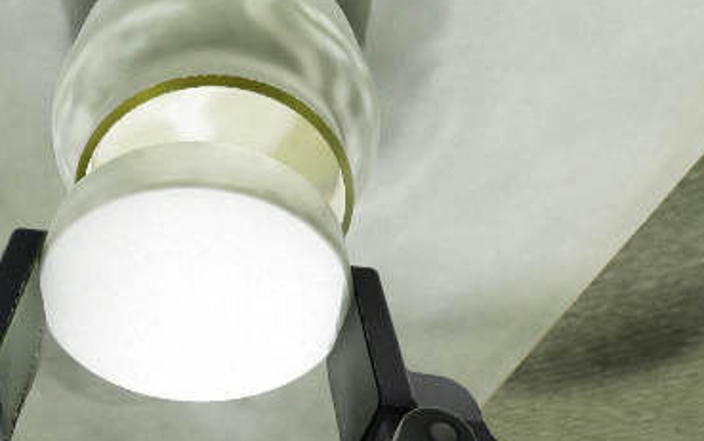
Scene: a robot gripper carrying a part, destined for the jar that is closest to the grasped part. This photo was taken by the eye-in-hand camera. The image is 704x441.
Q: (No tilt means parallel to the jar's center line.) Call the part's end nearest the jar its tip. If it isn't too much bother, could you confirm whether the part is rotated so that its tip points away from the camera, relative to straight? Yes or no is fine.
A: No

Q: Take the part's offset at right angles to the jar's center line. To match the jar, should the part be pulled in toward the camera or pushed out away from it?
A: Pulled in

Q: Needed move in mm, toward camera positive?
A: 10.9 mm

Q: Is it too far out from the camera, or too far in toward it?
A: Too far out from the camera, 10.9 mm.

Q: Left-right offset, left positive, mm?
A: 3.0 mm
